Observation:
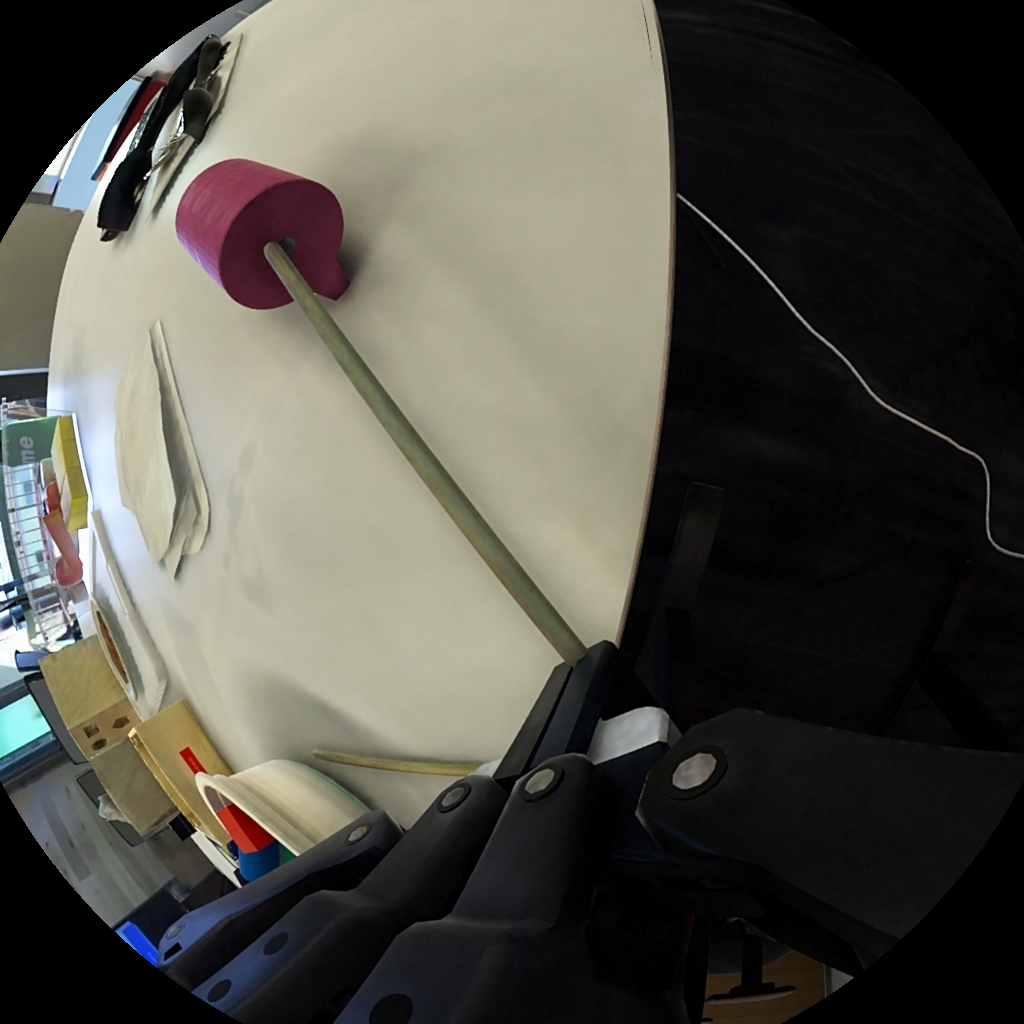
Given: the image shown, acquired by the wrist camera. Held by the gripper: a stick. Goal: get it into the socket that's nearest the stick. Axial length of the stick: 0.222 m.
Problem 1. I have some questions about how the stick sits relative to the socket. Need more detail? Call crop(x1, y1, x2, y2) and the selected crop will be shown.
crop(230, 210, 330, 310)
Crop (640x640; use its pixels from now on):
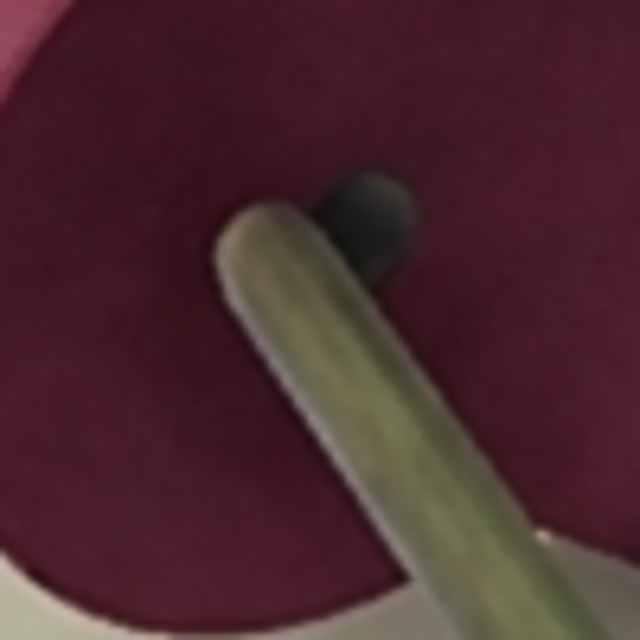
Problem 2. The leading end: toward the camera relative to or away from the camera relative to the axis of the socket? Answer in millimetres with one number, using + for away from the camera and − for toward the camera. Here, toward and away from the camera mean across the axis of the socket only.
-6.3
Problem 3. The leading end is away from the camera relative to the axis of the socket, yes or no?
No
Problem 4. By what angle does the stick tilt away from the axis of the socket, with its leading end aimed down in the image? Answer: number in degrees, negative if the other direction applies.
-12
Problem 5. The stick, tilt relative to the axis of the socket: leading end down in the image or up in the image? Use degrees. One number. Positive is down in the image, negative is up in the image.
-12
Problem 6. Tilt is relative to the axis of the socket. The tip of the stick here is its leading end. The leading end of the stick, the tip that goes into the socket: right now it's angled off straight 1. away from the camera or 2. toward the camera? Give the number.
2
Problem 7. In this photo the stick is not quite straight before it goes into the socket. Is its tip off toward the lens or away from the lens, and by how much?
Toward the lens, 6°
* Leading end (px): [253, 233]
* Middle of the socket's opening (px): [353, 237]
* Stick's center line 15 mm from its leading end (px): [379, 418]
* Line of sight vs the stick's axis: 40°
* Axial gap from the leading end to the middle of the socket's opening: 2.4 mm
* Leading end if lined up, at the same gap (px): [377, 253]
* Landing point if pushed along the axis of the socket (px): [231, 218]
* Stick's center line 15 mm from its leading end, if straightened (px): [410, 341]
